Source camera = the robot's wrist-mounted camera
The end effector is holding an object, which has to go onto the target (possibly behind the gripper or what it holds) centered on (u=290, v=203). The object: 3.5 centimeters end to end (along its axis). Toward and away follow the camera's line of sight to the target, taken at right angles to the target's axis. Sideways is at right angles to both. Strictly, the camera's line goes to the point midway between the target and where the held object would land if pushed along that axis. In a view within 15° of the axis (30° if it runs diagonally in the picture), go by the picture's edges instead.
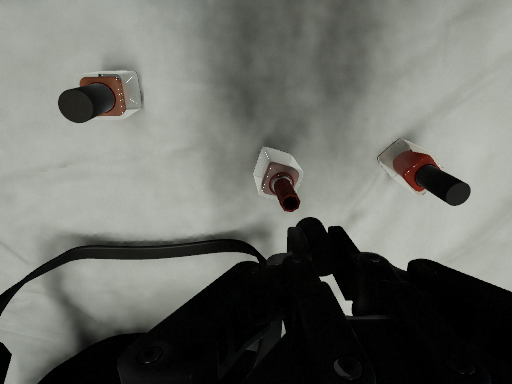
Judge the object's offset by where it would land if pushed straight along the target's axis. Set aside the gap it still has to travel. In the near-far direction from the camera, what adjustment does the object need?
Move it nearer the camera.
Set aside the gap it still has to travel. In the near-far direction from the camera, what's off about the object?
It's too far from the camera.
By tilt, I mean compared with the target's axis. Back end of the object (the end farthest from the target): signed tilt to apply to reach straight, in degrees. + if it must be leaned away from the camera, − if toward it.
7°
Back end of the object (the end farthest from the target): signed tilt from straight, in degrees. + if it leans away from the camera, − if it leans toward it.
-7°
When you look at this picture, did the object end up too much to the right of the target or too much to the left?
right
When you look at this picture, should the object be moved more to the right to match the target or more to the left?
left
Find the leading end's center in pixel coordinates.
(309,230)
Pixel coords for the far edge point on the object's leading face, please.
(314,242)
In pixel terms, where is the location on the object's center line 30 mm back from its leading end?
(320,256)
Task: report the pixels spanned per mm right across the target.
1.6
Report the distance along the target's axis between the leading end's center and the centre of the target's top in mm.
20.9 mm
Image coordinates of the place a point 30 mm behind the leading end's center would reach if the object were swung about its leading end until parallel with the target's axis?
(324,261)
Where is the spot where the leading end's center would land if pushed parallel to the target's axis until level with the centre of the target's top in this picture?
(300,213)
